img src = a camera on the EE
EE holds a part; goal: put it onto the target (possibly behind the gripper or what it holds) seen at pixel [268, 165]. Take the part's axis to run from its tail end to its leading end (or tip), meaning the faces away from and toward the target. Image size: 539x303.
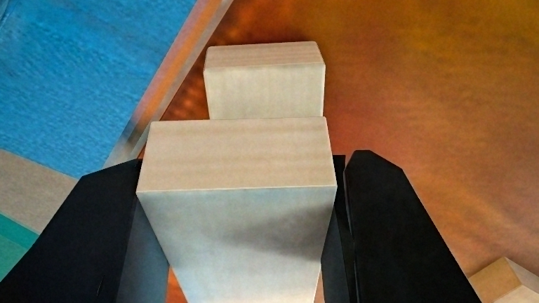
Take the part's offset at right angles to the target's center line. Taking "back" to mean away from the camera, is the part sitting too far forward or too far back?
too far forward
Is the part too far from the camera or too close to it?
Too close to the camera, by 7.2 mm.
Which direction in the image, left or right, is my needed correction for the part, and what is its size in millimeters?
Right, 5.9 mm
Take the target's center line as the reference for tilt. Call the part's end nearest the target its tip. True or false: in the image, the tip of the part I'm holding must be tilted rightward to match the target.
False
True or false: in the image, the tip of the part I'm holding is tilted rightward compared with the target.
True
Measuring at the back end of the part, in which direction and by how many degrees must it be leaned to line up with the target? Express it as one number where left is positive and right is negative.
-2°
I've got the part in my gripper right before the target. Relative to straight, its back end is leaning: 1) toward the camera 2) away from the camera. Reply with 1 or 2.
2
